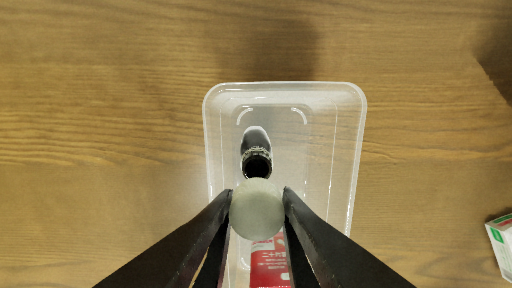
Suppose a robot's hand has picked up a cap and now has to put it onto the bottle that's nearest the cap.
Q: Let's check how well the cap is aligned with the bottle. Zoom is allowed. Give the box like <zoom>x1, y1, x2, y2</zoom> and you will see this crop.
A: <zoom>220, 140, 320, 240</zoom>
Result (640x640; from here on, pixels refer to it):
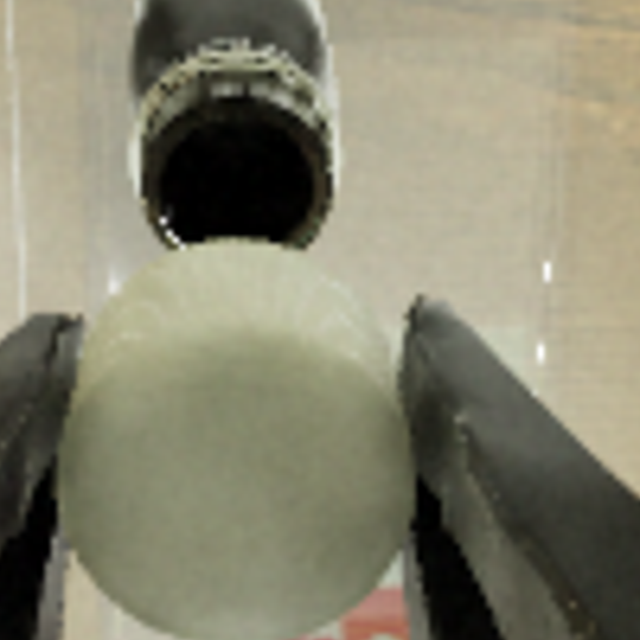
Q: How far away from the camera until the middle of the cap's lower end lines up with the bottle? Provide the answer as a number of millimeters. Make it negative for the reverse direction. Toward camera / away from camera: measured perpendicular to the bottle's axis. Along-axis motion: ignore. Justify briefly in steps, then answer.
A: Leading end at [236, 387], bottle at [236, 189]
Gap along the axis ≈ 33.0 mm
Pushed straight on, it lands at [234, 237]
Its miss has a component of 48.4 px further from the camera
Scale that way ≈ 7.42 px/mm
Offset = 48.4 / 7.42 = 6.5 mm
Answer: -6.5
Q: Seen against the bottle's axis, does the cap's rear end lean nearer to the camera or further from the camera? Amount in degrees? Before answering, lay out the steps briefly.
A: If it were straight, the cap would be seen about 33° from end-on
It's seen about 31° from end-on
Its rear end leans 33 - 31 = 2° nearer to the camera, so its leading end points further from the camera
Answer: 2 degrees nearer
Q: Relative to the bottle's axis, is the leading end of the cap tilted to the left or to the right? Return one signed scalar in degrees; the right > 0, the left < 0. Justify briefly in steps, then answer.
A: Leading end at [236, 387]
10 mm back along its center line: [236, 452]
If it were straight, that would be at [237, 455]
The difference has a component of 1.8 px to the left
At about 11.93 px/mm, that's 1.8 / 11.93 = 0.2 mm
Its rear end leans asin(0.2 / 10) = 1° that way, so its leading end points to the right
Answer: 1
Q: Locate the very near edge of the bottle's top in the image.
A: [234, 95]
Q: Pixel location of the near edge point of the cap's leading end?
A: [233, 238]
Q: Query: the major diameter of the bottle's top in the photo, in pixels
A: 195
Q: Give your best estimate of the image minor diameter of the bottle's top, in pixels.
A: 182
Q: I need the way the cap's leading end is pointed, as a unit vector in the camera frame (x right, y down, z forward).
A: [0.01, -0.19, 0.98]
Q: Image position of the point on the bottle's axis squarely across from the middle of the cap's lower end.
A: [240, 323]
